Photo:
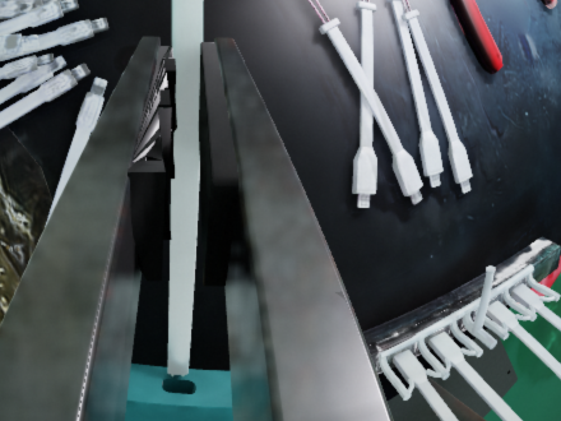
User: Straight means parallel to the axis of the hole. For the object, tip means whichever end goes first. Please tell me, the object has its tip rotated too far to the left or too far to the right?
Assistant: Too far to the right.

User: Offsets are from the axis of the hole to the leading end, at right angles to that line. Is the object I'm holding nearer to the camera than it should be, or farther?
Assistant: It's farther than it should be.

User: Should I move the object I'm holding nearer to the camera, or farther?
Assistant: I should move it nearer.

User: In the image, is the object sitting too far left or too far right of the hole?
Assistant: Left

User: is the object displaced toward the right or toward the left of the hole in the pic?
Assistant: toward the left
